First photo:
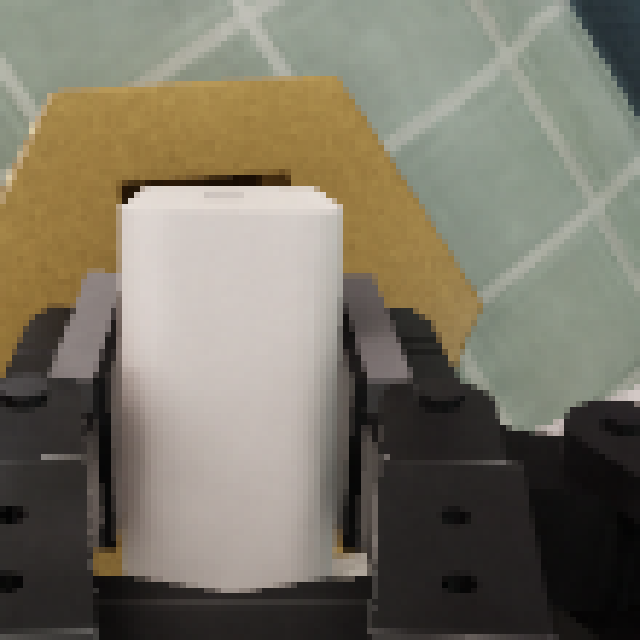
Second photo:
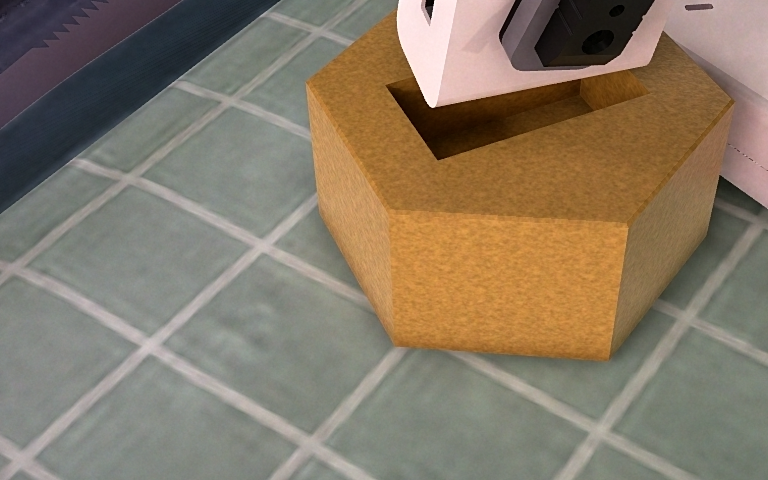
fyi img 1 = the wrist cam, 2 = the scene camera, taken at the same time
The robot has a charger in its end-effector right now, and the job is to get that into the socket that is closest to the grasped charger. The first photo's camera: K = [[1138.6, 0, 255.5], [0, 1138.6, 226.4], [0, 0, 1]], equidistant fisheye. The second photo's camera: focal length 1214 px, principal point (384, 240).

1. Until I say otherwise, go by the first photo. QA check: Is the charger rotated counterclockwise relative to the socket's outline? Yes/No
No
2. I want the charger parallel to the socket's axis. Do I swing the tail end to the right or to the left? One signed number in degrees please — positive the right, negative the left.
12
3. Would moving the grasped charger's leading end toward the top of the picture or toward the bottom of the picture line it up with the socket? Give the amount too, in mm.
0.3 mm up
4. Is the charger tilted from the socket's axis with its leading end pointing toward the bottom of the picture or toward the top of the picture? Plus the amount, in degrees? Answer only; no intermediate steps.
4° up
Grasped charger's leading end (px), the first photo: (230, 343)
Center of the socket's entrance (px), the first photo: (217, 334)
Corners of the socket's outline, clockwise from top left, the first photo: (119, 183), (289, 170), (310, 476), (146, 497)
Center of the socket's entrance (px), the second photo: (516, 89)
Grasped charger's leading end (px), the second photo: (519, 53)
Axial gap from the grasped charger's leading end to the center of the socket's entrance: 9.6 mm
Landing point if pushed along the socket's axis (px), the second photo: (517, 88)
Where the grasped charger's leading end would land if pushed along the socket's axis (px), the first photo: (217, 336)
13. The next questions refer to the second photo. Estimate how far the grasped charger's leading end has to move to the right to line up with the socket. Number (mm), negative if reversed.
-0.2
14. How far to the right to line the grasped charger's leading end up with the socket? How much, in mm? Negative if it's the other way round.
-0.2
